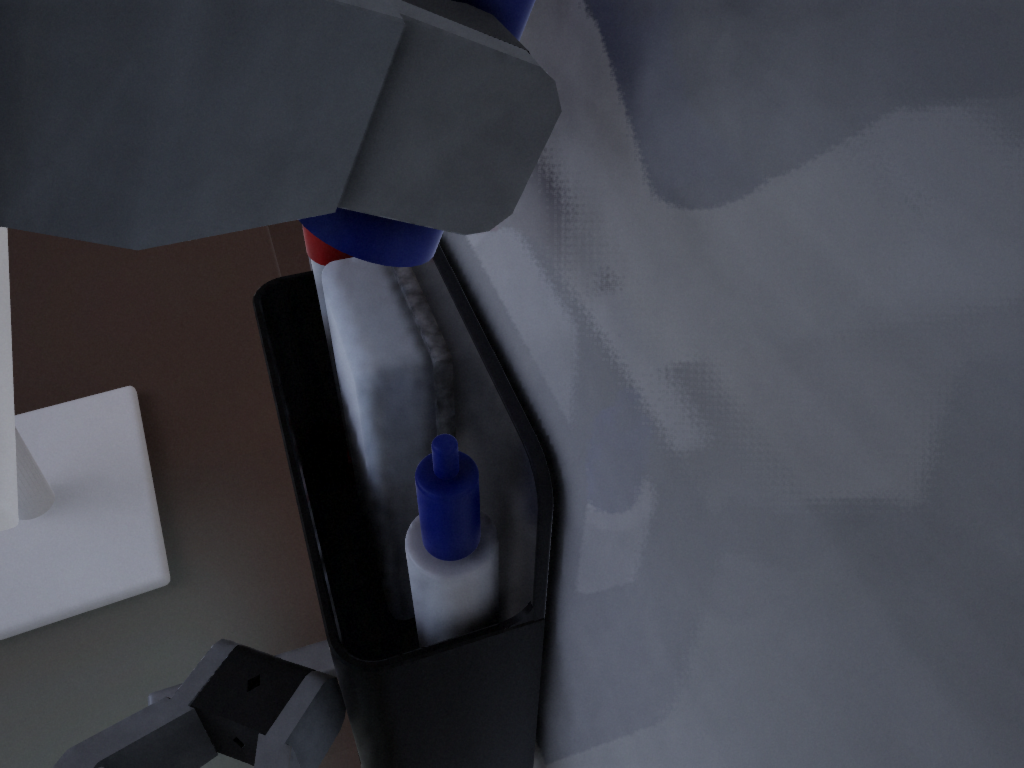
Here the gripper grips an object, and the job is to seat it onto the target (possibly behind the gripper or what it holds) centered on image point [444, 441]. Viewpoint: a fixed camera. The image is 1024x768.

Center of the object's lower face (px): [365, 223]
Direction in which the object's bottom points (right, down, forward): [-0.40, 0.75, 0.53]
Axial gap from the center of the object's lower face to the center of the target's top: 43 mm
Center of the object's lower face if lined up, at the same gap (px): [431, 218]
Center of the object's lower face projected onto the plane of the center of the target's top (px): [392, 446]
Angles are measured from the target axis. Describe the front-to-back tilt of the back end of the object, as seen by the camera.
Leaning away from the camera
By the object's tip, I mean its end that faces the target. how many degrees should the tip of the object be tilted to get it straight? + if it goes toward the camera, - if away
-6°
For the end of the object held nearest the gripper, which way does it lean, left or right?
right
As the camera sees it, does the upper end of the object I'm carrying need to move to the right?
No
